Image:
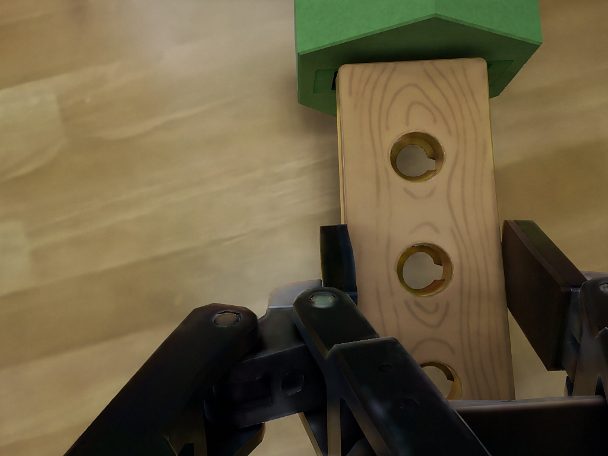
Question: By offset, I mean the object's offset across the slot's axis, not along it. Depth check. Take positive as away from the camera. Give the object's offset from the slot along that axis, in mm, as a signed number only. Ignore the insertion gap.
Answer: -15.9
